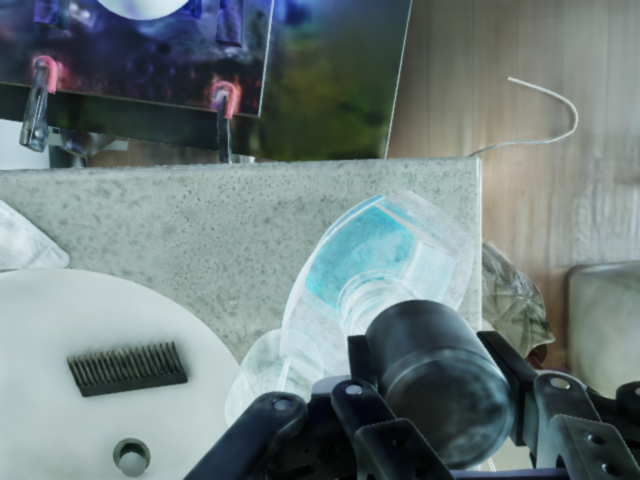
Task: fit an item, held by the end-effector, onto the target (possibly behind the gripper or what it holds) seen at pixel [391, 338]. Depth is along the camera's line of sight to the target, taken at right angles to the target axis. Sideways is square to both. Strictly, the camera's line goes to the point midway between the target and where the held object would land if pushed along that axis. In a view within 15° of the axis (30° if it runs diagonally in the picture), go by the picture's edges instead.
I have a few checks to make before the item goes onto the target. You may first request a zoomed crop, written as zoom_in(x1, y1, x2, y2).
zoom_in(300, 220, 560, 480)
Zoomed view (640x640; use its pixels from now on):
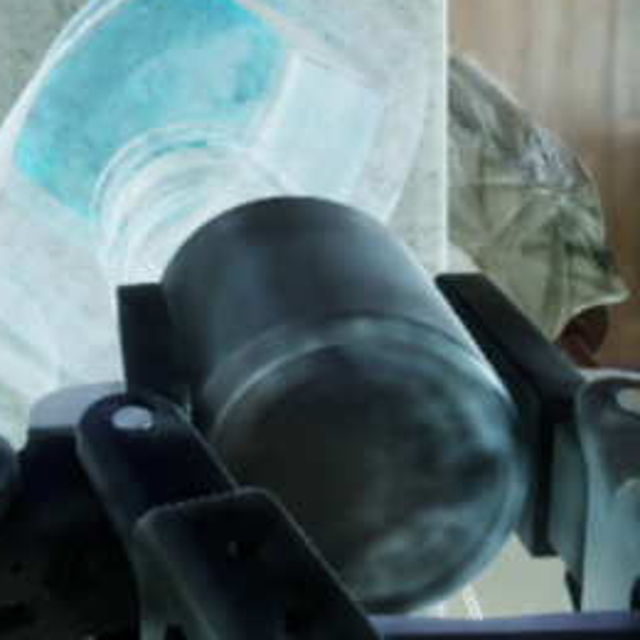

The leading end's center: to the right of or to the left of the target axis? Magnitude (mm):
Right, 7.0 mm

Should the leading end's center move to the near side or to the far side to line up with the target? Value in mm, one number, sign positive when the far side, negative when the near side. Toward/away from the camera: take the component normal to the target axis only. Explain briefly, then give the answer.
Leading end at (290, 322), target at (226, 292)
Gap along the axis ≈ 6.4 mm
Pushed straight on, it lands at (282, 309)
Its miss has a component of 38.6 px to the far side
Scale that way ≈ 6.13 px/mm
Offset = 38.6 / 6.13 = 6.3 mm
Answer: -6.3

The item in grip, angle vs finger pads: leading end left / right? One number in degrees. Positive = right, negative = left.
1

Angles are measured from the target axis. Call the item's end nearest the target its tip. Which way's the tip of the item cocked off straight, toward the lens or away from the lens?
Toward

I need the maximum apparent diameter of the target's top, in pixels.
218 px

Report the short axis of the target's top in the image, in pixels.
209 px

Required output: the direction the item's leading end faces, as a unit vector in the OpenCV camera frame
[0.03, -0.19, 0.98]
